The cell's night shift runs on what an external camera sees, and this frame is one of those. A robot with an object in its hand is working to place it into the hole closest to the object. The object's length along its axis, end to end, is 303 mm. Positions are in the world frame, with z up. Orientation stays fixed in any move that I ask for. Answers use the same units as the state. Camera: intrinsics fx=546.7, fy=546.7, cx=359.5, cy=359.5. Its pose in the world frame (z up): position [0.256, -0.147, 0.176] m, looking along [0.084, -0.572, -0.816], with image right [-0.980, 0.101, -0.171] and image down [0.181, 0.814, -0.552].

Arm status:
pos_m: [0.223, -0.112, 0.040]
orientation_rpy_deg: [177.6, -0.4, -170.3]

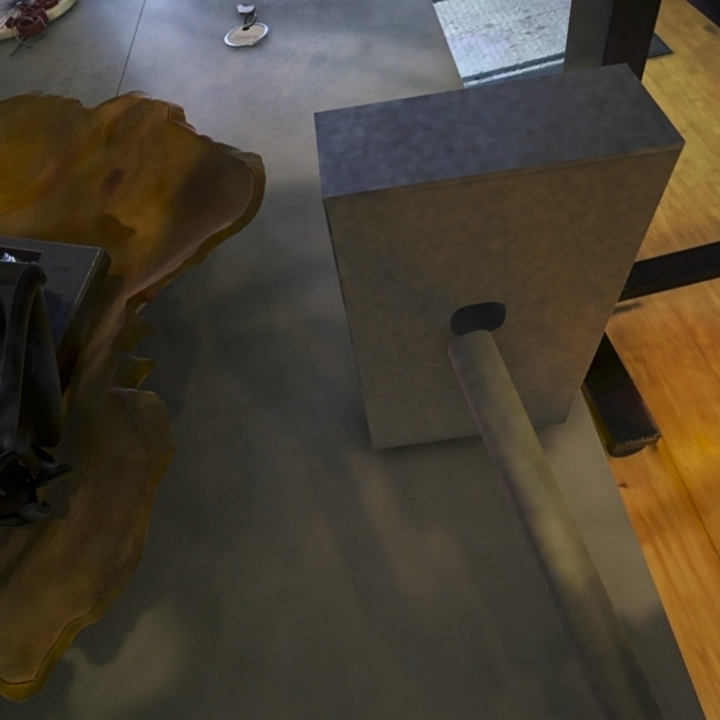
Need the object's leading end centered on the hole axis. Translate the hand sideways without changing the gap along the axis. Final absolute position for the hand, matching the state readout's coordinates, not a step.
[0.219, -0.112, 0.040]
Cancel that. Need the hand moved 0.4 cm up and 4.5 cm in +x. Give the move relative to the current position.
[0.045, 0.000, 0.004]
